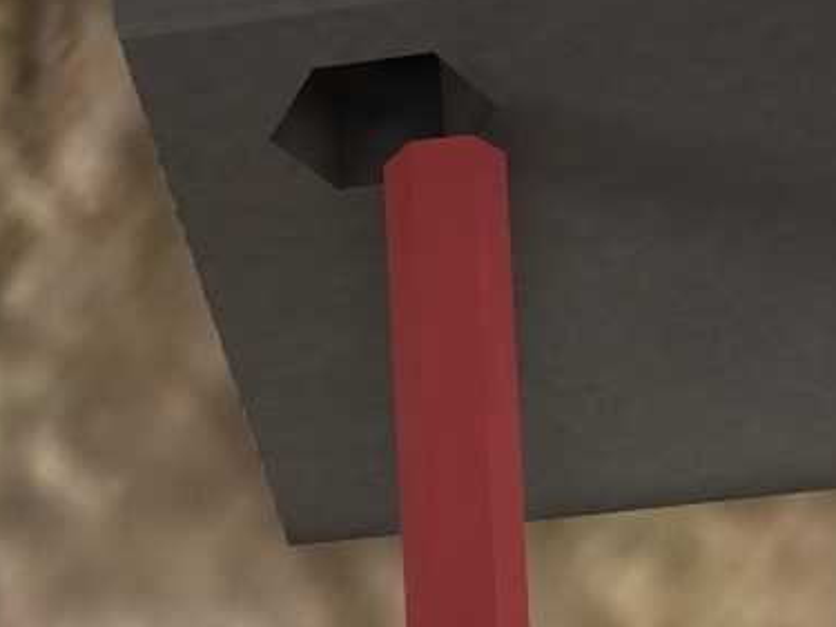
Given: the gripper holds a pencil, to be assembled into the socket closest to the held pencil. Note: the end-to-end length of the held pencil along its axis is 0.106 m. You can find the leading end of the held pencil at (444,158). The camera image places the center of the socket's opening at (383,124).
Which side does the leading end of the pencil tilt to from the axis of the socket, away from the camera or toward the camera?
toward
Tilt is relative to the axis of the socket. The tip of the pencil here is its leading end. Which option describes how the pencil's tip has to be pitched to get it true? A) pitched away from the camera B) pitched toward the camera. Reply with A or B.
A
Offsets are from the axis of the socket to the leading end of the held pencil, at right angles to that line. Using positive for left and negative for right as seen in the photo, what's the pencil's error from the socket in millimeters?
-2.9 mm
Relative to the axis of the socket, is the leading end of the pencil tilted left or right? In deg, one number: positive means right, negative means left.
1
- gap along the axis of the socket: 0.22 cm
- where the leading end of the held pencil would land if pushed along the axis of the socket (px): (441,119)
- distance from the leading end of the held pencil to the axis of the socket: 0.29 cm
